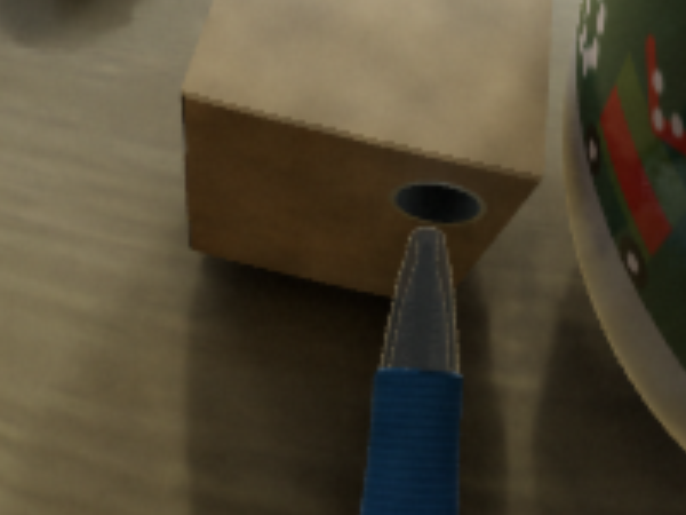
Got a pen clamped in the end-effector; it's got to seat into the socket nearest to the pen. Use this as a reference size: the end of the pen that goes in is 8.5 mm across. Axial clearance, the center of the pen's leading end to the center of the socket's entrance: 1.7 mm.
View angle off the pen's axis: 76.6°
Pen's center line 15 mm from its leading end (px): [419, 356]
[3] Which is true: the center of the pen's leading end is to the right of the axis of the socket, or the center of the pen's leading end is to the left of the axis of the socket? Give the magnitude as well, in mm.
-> Left, 0.6 mm
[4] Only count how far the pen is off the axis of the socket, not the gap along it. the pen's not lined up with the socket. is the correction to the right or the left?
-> to the right
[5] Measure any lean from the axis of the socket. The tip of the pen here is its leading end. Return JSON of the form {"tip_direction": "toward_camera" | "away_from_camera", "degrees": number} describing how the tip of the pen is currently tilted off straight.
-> {"tip_direction": "toward_camera", "degrees": 10.8}
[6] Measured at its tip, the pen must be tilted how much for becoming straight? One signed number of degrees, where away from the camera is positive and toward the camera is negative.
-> +10.8°
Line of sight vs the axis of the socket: 63.9°
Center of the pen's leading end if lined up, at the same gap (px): [435, 217]
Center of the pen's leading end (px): [428, 230]
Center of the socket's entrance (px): [437, 204]
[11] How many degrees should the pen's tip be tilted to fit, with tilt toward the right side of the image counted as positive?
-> 4.4°
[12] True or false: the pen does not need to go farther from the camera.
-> True
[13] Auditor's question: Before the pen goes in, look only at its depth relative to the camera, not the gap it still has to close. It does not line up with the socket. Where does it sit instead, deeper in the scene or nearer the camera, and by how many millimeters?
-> Deeper in the scene, 4.0 mm
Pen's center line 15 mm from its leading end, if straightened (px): [409, 350]
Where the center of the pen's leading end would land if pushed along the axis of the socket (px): [430, 218]
